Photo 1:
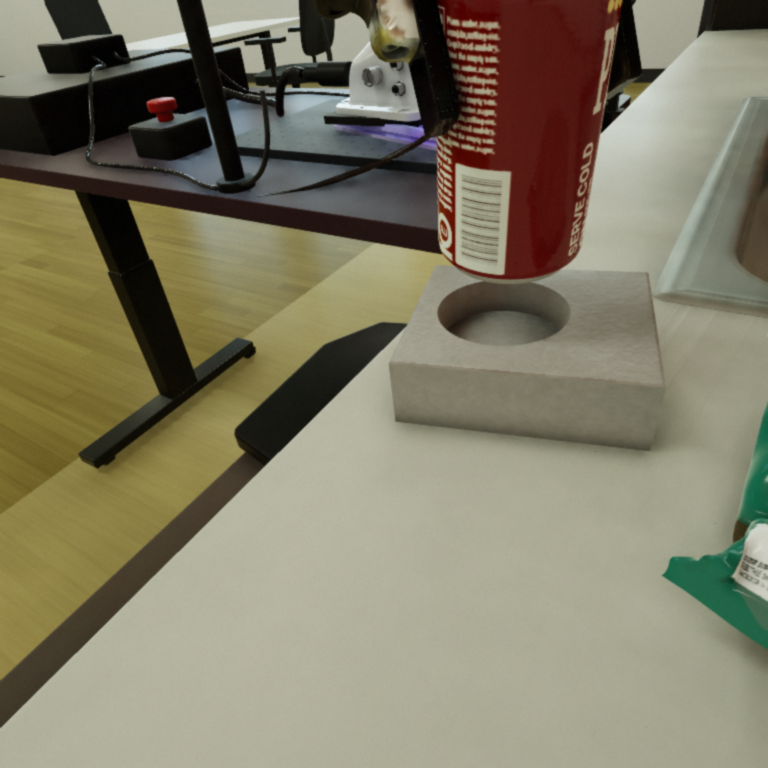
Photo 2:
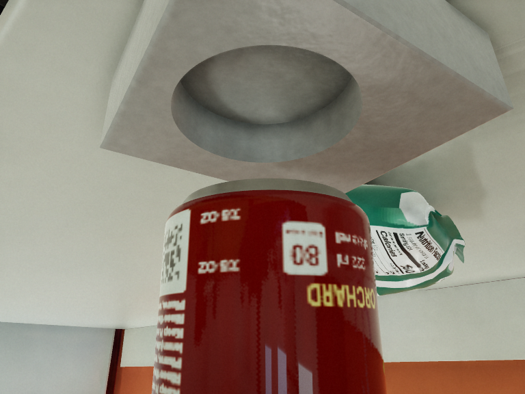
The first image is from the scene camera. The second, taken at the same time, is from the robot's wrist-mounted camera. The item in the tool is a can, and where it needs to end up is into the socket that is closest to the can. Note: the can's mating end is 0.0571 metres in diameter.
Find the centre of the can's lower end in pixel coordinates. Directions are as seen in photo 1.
(507, 253)
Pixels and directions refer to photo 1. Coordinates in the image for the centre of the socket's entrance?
(502, 309)
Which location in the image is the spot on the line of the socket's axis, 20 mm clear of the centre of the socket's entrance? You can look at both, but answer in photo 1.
(503, 269)
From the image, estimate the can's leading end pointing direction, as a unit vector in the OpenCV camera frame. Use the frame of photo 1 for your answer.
[0.08, 0.74, 0.67]
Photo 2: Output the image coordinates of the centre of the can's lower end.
(267, 207)
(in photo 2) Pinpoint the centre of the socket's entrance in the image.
(266, 117)
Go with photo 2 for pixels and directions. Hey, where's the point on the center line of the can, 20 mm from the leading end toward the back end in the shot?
(267, 276)
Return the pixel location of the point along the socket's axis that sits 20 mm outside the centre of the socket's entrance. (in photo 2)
(267, 173)
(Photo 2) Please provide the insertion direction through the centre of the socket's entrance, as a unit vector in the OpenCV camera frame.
[-0.01, -0.91, 0.40]
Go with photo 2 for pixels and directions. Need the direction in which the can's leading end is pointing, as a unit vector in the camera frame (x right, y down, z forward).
[-0.01, -0.95, 0.32]
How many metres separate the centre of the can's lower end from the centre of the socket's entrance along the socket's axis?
0.0290 m
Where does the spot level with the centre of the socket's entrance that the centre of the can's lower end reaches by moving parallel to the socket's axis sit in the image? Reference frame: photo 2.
(265, 124)
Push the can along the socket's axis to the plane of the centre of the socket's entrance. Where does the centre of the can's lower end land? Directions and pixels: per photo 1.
(505, 314)
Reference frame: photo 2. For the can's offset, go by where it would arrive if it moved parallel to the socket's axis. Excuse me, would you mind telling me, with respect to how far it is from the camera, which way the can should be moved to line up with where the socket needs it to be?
Nearer the camera
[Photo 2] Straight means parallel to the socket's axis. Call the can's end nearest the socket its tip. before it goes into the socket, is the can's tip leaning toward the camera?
yes
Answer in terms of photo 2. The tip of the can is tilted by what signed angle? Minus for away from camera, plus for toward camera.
+5°
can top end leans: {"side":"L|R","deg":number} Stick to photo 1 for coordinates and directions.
{"side":"R","deg":2}
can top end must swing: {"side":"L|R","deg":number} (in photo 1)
{"side":"L","deg":2}
